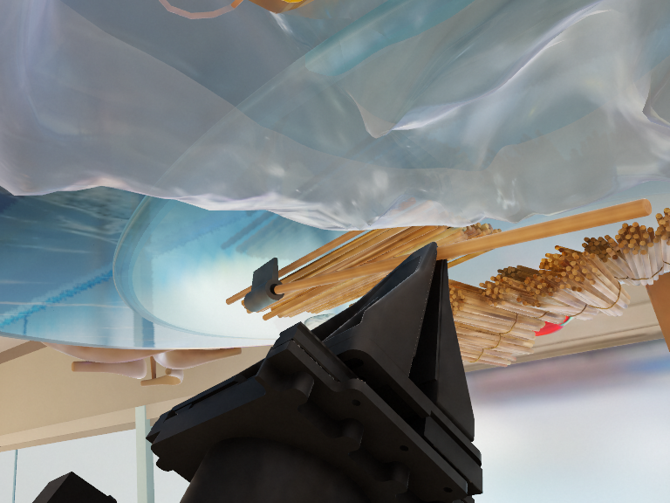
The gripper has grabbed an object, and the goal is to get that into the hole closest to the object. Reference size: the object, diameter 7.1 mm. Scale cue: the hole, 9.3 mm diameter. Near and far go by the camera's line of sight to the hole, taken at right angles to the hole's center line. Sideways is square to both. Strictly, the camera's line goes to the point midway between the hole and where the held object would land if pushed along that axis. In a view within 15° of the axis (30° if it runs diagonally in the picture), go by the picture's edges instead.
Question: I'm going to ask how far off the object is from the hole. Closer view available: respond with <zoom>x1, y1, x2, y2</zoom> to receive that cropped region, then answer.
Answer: <zoom>220, 230, 320, 330</zoom>
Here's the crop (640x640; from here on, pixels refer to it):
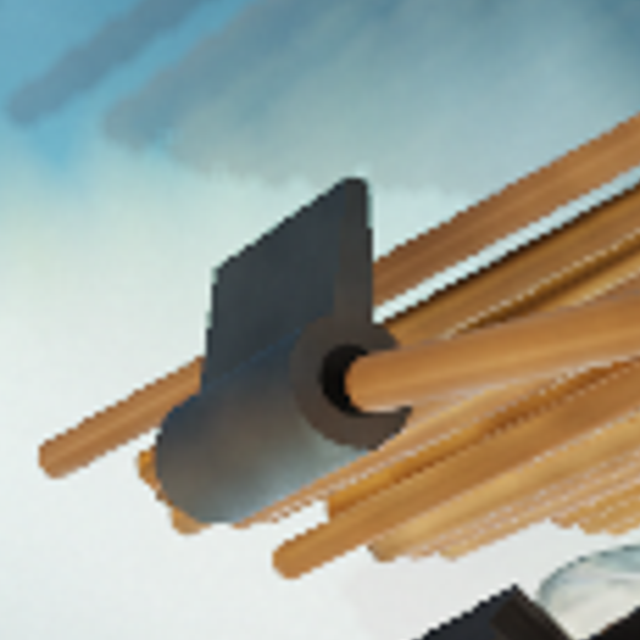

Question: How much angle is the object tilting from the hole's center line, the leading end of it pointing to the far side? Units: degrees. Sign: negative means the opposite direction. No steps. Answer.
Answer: 11

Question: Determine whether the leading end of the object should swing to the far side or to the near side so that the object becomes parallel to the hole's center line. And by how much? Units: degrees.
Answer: 11° to the near side
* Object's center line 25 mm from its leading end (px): (459, 363)
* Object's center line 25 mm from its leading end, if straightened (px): (477, 323)
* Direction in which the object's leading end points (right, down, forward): [-0.51, 0.17, 0.84]

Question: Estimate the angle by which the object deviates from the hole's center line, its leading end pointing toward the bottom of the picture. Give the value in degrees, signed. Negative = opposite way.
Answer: -7

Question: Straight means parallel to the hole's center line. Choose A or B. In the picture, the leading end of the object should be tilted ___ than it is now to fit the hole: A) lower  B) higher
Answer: A
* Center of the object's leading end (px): (372, 383)
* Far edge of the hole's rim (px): (380, 364)
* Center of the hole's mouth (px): (353, 379)
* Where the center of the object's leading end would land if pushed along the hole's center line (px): (342, 400)

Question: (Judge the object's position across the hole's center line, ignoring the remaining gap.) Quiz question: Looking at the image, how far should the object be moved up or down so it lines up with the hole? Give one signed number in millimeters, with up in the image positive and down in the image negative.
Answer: +1.6 mm

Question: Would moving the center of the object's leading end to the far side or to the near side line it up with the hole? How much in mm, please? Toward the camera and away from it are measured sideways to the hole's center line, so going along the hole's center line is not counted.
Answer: 2.9 mm to the far side
